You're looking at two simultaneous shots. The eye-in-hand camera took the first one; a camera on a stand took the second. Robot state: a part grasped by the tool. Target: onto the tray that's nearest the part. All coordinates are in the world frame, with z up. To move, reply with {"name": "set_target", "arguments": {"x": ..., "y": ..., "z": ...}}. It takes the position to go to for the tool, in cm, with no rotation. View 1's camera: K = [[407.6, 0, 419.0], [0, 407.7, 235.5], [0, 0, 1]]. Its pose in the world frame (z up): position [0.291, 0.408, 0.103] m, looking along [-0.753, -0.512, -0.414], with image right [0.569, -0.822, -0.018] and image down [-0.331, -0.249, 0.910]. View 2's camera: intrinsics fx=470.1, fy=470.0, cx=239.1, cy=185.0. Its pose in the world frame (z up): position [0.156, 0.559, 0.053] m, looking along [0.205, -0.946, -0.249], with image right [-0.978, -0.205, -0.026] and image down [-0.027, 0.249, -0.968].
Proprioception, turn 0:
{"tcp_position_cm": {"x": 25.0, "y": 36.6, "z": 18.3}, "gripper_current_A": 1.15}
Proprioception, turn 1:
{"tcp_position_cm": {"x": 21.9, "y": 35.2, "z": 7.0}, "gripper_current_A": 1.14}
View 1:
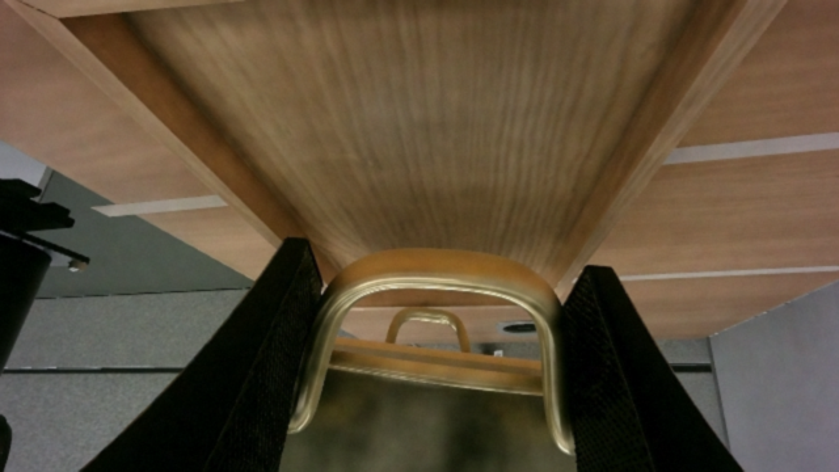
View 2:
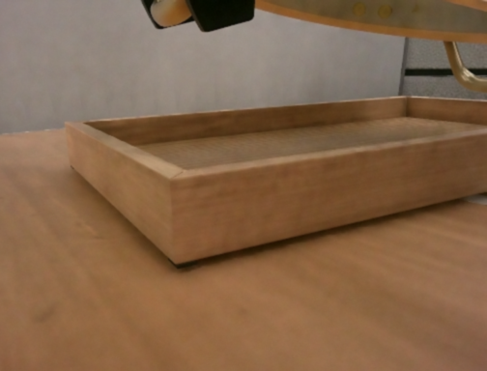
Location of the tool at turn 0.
{"x": 25.0, "y": 36.6, "z": 18.3}
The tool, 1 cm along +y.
{"name": "set_target", "arguments": {"x": 21.9, "y": 36.2, "z": 7.0}}
